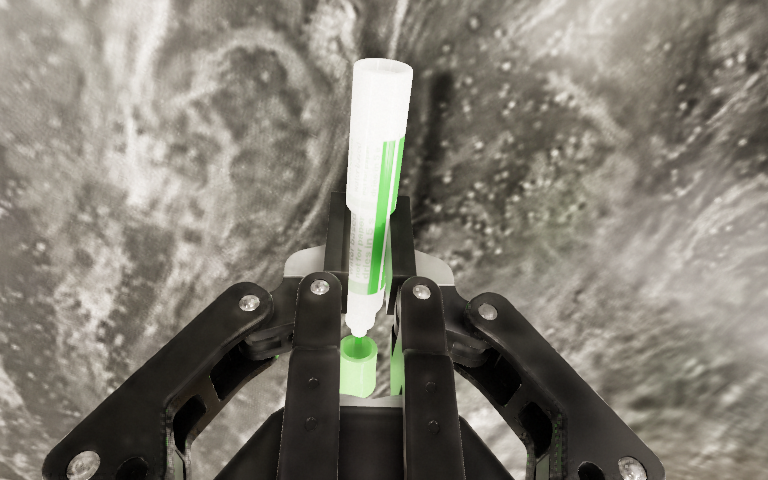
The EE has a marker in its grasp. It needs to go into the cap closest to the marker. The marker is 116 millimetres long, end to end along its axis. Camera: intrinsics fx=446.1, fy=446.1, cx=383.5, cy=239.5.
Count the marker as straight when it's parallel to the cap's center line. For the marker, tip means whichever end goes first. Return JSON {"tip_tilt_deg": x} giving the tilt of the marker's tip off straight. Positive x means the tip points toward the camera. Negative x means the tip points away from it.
{"tip_tilt_deg": -5.0}
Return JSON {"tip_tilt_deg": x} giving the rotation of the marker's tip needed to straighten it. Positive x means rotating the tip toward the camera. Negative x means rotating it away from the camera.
{"tip_tilt_deg": 5.0}
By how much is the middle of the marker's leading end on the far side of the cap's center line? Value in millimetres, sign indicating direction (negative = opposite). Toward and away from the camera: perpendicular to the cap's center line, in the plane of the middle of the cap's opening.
2.5
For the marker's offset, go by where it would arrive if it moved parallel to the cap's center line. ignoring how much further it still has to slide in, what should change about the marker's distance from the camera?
make it closer
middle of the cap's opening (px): [357, 347]
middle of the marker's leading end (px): [358, 341]
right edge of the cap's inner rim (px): [372, 348]
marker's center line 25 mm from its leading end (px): [362, 299]
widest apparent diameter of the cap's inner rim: 30 px
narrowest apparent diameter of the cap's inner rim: 21 px
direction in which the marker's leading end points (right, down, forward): [-0.10, 0.80, 0.59]
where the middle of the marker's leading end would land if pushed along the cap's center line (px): [358, 343]
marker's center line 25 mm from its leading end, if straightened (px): [361, 295]
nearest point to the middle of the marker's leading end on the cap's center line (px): [357, 345]
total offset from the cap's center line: 2.5 mm
